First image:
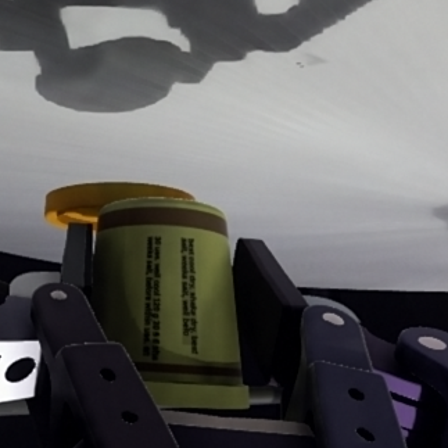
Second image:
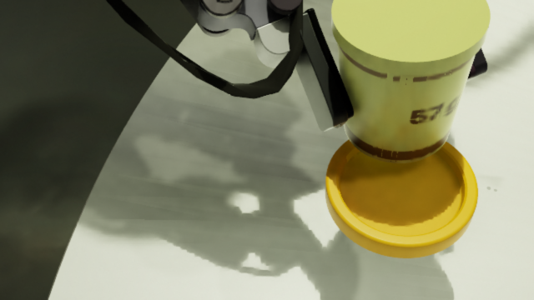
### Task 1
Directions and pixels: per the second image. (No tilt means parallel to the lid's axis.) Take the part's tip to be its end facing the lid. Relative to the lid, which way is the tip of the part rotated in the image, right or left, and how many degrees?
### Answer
Right, 1.7 degrees

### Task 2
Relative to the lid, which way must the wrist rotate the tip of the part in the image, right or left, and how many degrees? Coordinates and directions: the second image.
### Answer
Left, 1.7 degrees

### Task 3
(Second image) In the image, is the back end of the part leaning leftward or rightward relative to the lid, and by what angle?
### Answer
Leftward, 1.7°

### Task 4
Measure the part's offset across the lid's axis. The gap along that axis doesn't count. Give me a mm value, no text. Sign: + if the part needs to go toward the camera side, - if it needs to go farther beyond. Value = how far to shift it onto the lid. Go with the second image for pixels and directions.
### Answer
23.8

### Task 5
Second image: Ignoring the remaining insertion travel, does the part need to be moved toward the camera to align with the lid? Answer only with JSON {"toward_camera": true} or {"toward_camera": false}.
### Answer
{"toward_camera": true}

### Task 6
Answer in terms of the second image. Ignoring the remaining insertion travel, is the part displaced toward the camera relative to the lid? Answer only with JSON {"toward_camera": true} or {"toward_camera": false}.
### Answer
{"toward_camera": false}

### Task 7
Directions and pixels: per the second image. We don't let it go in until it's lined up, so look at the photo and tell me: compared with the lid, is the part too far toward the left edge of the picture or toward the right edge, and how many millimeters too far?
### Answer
Toward the left edge, 5.1 mm
